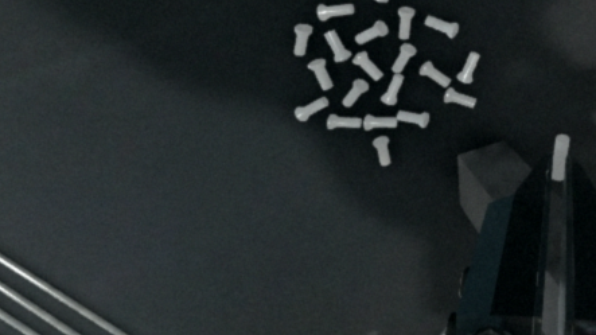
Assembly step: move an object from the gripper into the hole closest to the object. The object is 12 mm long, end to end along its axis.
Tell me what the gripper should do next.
Tilt the object's tail end 6 deg to the left and 3 deg further from the camera, pivoting on its leading end. Shift the object 2 mm to the right and 2 mm further from the camera. Then slide it straight in.

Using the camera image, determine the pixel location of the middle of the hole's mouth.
[563, 246]

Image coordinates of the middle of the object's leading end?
[557, 176]

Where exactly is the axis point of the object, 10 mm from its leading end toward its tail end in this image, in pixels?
[561, 145]

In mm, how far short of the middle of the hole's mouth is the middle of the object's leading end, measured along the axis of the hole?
26 mm

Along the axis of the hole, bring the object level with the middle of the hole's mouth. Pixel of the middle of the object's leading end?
[555, 251]

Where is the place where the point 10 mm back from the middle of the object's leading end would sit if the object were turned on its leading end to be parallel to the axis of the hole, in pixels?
[558, 144]
